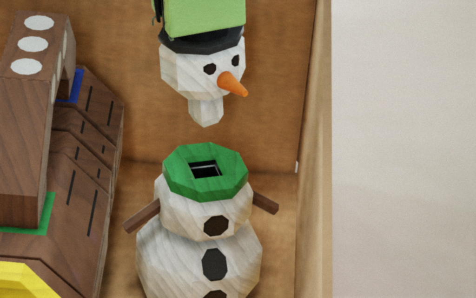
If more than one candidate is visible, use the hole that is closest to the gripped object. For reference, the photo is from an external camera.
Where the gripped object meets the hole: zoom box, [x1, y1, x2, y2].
[110, 50, 310, 250]
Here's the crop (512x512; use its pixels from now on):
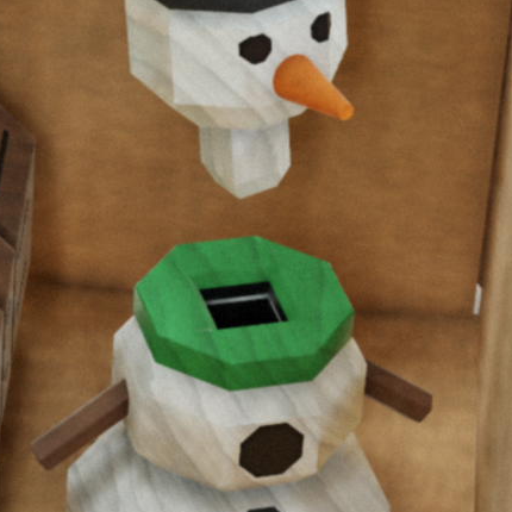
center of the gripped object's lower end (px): (247, 185)
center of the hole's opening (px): (244, 297)
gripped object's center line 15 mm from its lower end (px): (240, 74)
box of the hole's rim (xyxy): [192, 268, 297, 327]
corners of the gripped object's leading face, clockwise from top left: (208, 182), (255, 166), (285, 187), (238, 204)
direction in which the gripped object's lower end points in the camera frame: [0.04, 0.87, 0.50]
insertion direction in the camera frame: [-0.08, 0.81, 0.58]
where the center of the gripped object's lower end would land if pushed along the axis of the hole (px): (239, 283)
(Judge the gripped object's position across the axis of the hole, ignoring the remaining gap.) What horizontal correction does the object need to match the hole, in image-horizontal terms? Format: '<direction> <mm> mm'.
right 0.8 mm
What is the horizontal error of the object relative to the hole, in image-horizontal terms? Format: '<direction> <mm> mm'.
left 0.8 mm
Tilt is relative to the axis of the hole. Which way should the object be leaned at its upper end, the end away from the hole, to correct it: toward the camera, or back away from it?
Toward the camera
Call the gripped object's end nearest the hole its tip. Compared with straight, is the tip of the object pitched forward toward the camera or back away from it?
The tip is pitched forward toward the camera.
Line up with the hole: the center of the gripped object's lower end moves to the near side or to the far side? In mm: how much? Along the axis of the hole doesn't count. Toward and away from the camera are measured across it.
2.8 mm to the near side
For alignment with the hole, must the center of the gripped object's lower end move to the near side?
yes
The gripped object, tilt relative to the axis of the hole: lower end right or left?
right
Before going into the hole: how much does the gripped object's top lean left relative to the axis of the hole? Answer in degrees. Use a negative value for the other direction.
7.0
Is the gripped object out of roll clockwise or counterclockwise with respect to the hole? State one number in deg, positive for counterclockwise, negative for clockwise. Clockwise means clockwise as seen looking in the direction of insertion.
15.9
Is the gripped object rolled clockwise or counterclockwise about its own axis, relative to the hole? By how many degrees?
15.9° counterclockwise
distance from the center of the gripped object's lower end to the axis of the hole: 2.9 mm
